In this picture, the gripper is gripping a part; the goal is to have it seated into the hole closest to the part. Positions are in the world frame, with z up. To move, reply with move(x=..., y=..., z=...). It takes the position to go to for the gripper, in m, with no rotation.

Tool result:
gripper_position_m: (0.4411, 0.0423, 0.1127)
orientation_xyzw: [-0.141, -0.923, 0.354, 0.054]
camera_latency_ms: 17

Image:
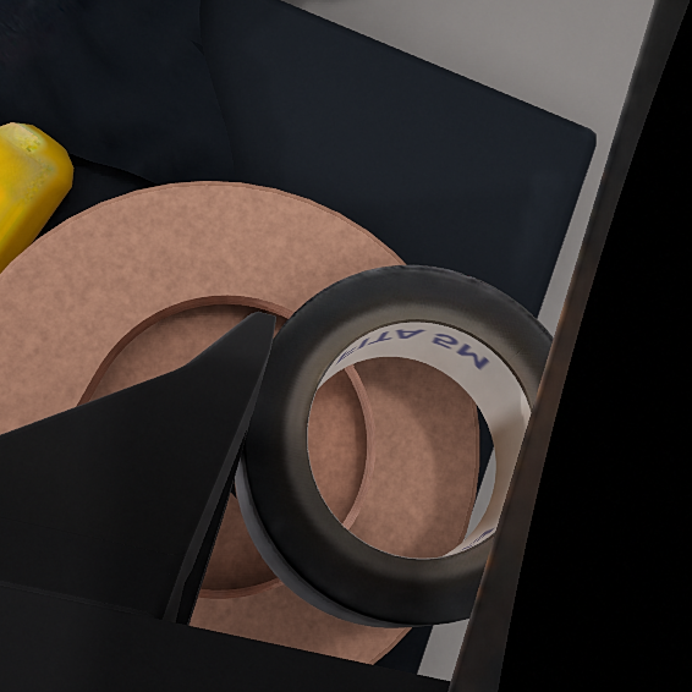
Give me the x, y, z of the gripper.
(0.4411, 0.0423, 0.1127)
